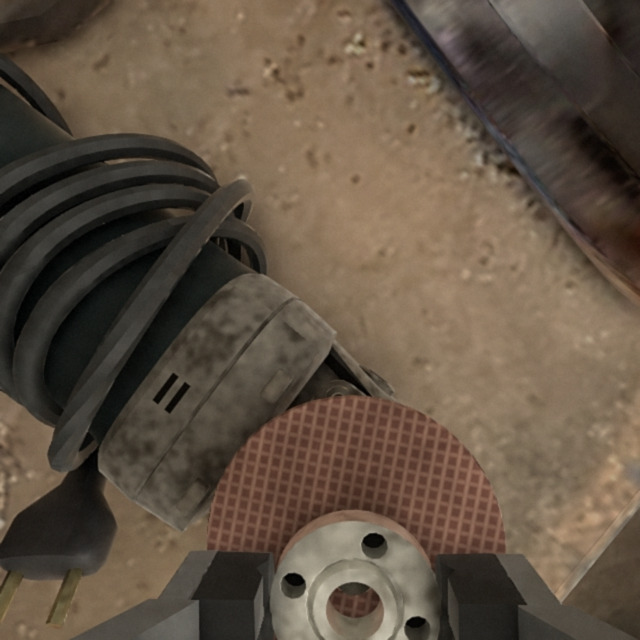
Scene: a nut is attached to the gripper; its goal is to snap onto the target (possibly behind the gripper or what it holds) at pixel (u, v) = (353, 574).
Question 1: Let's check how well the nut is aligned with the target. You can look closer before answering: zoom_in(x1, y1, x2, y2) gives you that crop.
zoom_in(240, 360, 520, 640)
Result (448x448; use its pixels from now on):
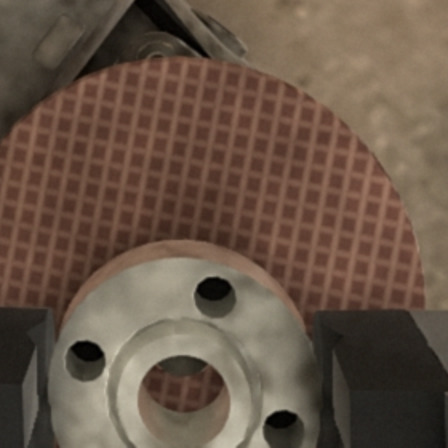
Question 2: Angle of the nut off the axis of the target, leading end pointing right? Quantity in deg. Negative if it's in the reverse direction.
0
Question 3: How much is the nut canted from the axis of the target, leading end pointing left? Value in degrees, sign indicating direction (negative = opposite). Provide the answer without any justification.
0
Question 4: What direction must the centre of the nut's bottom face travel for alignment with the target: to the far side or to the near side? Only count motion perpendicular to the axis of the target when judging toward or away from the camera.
near side
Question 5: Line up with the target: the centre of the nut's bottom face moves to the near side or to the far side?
near side
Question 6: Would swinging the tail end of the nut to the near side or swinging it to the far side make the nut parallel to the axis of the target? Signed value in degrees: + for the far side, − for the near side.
0
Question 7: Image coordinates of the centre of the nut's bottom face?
(183, 369)
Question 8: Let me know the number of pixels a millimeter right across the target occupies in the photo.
8.5
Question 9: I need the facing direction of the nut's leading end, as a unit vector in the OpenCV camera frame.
[0.06, 0.01, 1.00]
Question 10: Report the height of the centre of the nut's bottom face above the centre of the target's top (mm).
1.4
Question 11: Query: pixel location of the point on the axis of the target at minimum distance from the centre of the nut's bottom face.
(182, 350)
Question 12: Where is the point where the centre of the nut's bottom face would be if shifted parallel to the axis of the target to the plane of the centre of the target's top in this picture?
(182, 362)
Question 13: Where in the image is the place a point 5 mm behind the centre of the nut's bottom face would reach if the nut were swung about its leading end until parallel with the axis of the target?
(183, 395)
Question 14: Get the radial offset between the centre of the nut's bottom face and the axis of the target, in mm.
2.2
